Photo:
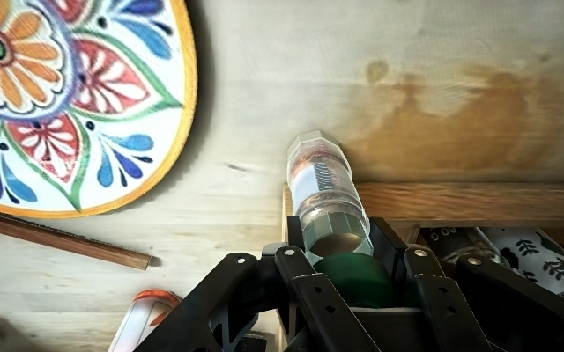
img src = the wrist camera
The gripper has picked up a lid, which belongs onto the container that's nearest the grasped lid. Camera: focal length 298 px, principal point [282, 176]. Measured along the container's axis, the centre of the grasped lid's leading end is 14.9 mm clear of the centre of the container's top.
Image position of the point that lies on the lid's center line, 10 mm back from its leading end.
[350, 303]

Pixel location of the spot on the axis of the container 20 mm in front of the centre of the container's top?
[347, 291]

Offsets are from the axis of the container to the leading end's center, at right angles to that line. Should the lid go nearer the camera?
Yes

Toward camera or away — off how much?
3 mm away from the camera.

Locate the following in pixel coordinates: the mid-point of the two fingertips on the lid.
[332, 231]

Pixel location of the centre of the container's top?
[338, 256]

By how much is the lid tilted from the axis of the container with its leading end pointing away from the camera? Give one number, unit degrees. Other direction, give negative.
5

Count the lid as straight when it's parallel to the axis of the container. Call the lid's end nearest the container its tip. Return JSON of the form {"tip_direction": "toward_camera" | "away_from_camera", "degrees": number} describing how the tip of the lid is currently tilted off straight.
{"tip_direction": "away_from_camera", "degrees": 5}

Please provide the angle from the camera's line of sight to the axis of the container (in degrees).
48°

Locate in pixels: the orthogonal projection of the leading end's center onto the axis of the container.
[344, 281]

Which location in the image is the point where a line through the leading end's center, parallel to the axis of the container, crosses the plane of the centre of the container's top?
[339, 260]

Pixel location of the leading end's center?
[345, 285]

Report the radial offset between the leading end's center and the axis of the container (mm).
3 mm
